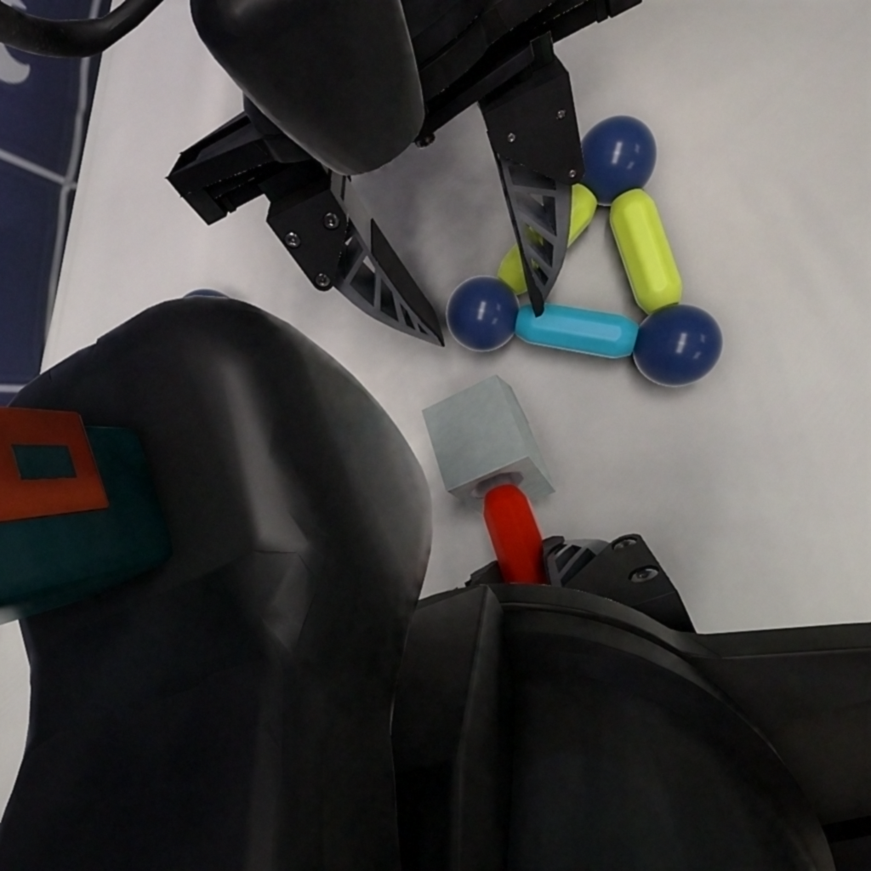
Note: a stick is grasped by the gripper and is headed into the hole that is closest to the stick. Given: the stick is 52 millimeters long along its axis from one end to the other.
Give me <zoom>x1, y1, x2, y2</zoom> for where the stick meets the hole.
<zoom>400, 450, 570, 620</zoom>
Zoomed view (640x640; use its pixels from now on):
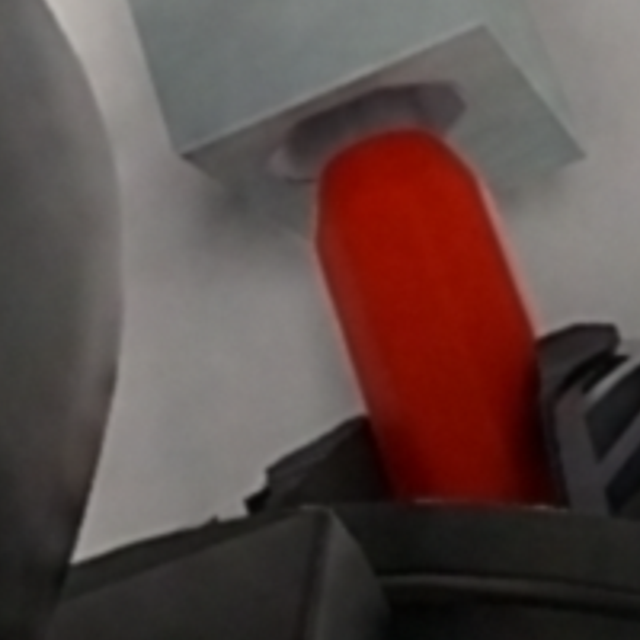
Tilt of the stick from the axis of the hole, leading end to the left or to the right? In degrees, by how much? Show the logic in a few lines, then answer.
Leading end at [379, 157]
30 mm back along its center line: [476, 431]
If it were straight, that would be at [479, 433]
The difference has a component of 2.2 px to the left
At about 10.36 px/mm, that's 2.2 / 10.36 = 0.2 mm
Its back end leans asin(0.2 / 30) = 0° that way
So: 0°
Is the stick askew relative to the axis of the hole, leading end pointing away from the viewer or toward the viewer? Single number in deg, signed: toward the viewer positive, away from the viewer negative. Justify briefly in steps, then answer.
If it were straight, the stick would be seen about 70° from end-on
It's seen about 68° from end-on
Its back end leans 70 - 68 = 2° toward the viewer, so its leading end points away from the viewer
So: -2
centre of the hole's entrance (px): [369, 134]
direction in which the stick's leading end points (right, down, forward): [-0.24, -0.83, 0.51]
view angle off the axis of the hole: 70°
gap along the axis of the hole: 2.6 mm
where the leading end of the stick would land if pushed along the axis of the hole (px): [371, 135]
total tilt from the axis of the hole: 3°
